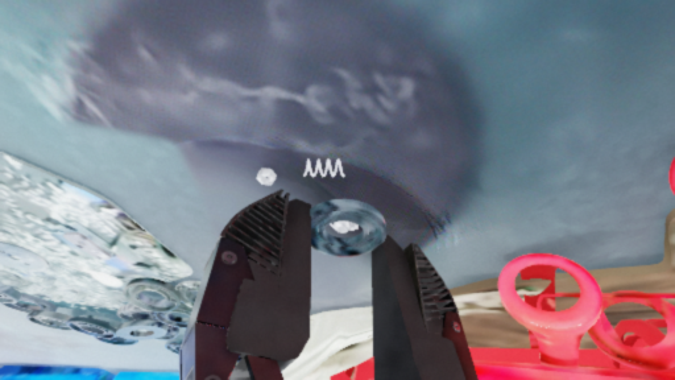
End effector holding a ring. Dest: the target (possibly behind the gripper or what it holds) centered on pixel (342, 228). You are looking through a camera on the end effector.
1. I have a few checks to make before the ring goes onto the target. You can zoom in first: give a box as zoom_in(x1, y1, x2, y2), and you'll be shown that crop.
zoom_in(280, 150, 420, 290)
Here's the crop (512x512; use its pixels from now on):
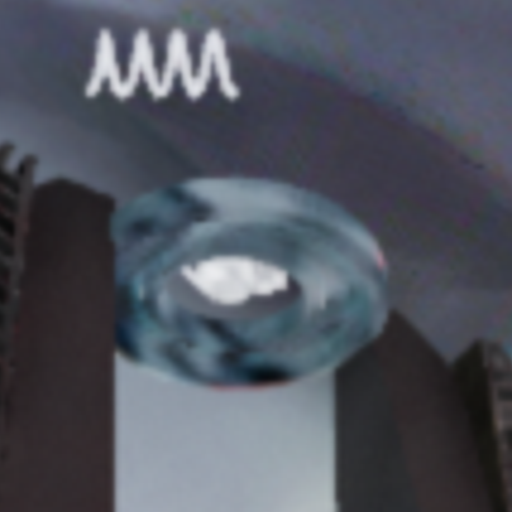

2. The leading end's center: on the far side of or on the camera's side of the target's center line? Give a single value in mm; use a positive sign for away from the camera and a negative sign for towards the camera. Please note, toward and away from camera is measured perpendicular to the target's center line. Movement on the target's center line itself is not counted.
-6

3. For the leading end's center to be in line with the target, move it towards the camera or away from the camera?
away

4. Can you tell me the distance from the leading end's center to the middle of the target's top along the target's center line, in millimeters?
3

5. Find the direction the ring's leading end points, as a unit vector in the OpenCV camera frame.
[0.04, -0.72, 0.69]

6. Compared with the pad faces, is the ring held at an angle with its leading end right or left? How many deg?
Can't tell exactly from this view: probably between 21.0° left and 11.0° right. I'd look again from closer, or from another side.

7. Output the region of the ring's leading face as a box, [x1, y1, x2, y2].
[84, 177, 385, 360]

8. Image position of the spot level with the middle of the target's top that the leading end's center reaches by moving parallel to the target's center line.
(234, 264)

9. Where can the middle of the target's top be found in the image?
(229, 287)

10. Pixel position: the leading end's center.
(233, 278)
